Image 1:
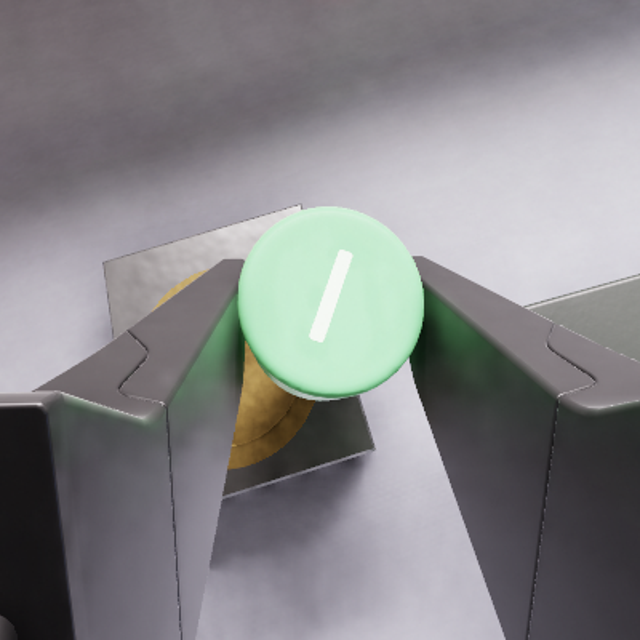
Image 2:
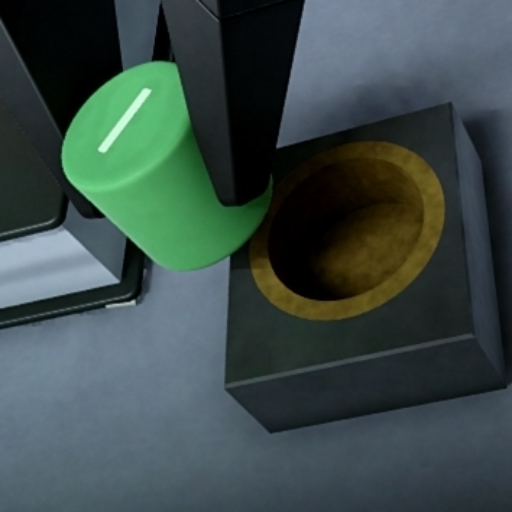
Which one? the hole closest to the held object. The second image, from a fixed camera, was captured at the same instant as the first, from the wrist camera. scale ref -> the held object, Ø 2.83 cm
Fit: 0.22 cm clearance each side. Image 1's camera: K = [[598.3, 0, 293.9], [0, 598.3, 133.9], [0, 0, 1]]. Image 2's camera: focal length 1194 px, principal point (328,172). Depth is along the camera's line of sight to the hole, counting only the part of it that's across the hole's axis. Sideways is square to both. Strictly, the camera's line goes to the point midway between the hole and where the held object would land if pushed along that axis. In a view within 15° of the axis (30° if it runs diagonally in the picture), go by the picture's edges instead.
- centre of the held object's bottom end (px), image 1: (320,320)
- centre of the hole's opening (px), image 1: (226,360)
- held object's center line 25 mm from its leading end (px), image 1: (329,298)
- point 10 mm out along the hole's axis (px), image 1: (217,355)
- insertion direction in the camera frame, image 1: [0.08, 0.44, 0.90]
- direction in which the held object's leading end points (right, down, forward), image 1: [-0.02, 0.42, 0.91]
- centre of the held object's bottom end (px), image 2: (210,210)
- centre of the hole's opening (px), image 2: (344,226)
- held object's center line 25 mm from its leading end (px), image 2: (136,132)
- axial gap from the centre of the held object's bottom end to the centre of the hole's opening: 15 mm
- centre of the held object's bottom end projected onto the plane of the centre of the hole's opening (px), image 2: (244,250)
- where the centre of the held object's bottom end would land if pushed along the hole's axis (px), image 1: (323,331)
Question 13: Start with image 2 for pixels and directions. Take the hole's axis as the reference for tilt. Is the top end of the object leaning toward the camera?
No
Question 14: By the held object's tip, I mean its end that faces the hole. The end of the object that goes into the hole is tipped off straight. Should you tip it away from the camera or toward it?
away
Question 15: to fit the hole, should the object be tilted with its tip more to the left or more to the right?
left
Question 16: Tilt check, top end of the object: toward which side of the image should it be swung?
Right
